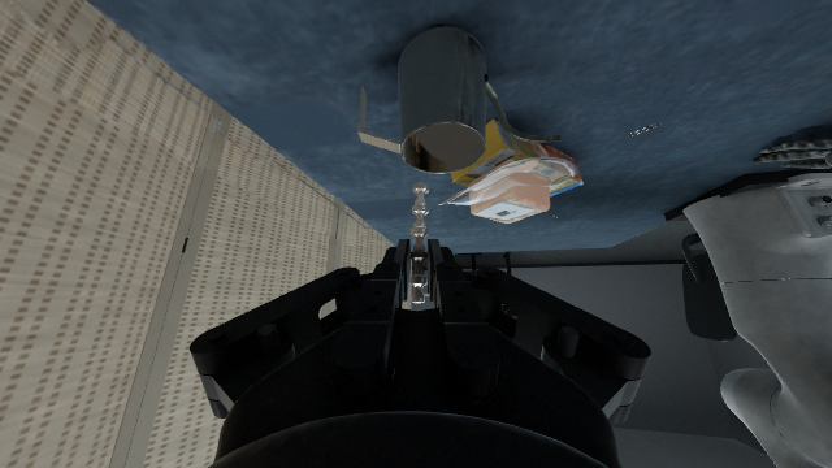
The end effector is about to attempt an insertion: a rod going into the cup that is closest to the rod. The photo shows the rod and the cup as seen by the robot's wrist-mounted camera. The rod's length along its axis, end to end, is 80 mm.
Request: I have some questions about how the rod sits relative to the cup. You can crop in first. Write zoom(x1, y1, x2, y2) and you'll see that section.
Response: zoom(250, 0, 510, 260)
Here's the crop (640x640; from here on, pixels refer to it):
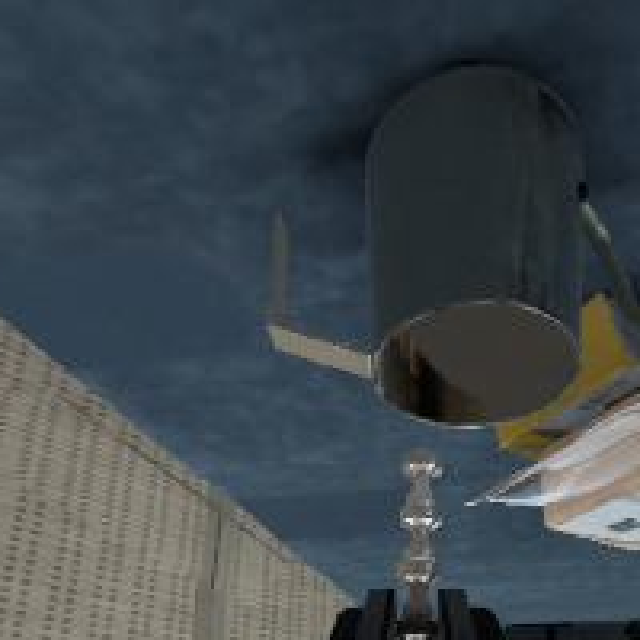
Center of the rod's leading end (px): [422, 457]
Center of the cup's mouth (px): [475, 375]
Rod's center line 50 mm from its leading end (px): [417, 628]
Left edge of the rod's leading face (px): [402, 457]
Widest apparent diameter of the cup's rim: 203 px
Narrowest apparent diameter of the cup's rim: 120 px
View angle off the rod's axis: 63 degrees
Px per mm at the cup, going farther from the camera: 1.9
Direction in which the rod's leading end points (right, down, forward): [0.03, -0.96, 0.27]
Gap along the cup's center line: 33 mm
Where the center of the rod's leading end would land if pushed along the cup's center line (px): [422, 358]
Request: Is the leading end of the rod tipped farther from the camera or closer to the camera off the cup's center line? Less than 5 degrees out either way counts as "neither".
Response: neither
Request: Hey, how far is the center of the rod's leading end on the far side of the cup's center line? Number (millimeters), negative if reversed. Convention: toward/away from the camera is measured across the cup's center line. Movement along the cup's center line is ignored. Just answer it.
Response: -9
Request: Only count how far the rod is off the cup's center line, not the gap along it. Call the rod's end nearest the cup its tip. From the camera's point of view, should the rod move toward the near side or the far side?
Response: Toward the far side.
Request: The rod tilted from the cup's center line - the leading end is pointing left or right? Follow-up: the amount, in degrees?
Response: Right, 1 degree
